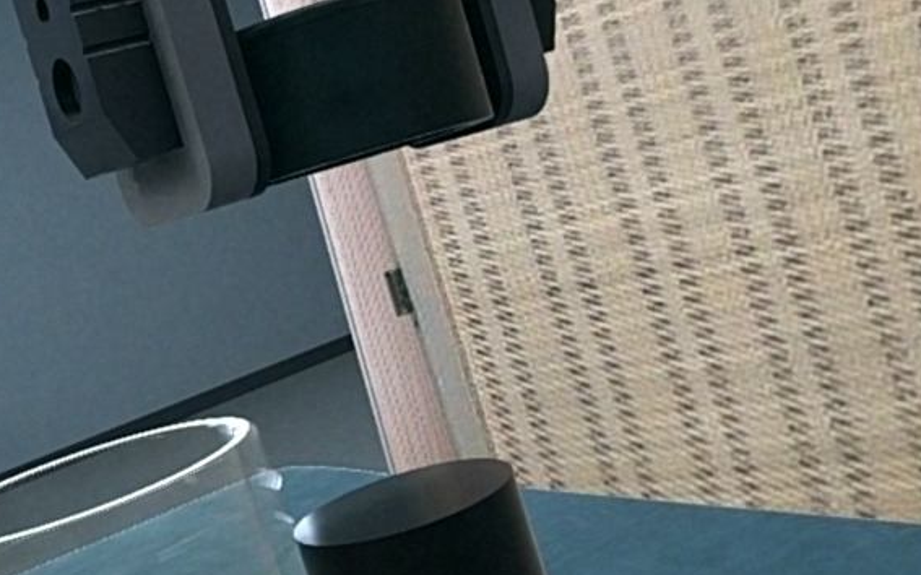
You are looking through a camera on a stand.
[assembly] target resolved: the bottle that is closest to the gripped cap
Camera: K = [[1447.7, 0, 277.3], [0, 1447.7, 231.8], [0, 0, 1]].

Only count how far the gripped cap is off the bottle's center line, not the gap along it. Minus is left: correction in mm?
-6.3 mm
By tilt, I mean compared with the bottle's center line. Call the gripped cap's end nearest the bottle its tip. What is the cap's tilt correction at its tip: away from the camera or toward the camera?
The tip needs 2° away from the camera.
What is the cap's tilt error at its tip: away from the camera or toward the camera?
The tip is off by 2° toward the camera.
